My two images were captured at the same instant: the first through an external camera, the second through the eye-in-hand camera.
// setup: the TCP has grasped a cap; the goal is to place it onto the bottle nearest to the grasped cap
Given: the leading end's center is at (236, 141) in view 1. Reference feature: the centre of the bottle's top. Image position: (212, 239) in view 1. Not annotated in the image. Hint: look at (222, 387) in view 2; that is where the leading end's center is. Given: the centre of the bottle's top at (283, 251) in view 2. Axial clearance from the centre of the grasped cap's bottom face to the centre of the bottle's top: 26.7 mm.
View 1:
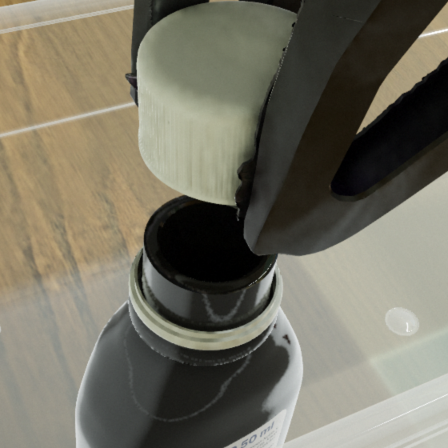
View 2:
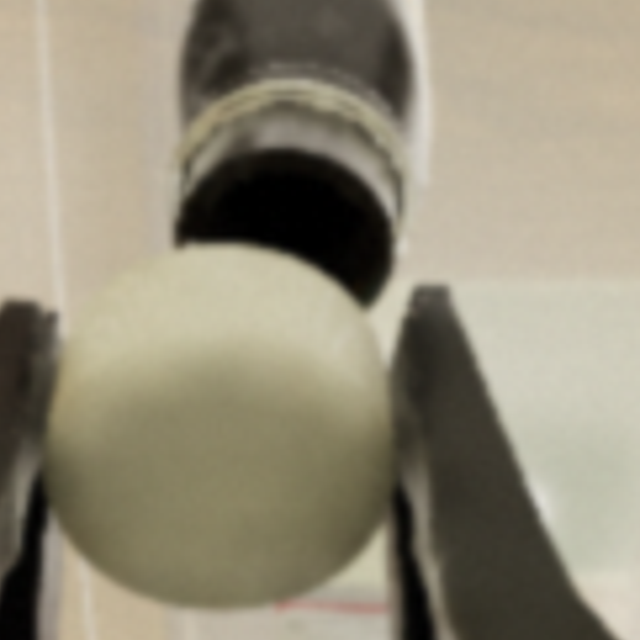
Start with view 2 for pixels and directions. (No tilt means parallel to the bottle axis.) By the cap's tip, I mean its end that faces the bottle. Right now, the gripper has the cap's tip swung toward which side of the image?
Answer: Left
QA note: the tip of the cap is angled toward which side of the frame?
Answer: Left
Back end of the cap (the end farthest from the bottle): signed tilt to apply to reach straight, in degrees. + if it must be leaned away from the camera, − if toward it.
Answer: 3°
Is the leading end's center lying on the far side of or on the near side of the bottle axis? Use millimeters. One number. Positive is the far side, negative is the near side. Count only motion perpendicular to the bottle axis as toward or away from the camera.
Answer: +0.5
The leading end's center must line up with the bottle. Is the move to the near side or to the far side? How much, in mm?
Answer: 0.5 mm to the near side
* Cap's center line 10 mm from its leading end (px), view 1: (238, 86)
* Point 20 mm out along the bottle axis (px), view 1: (223, 158)
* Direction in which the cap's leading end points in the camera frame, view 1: [-0.07, 0.67, 0.74]
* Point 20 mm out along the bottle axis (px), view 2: (266, 350)
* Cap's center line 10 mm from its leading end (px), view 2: (219, 449)
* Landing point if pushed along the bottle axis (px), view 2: (252, 249)
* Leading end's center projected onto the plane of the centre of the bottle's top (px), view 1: (220, 252)
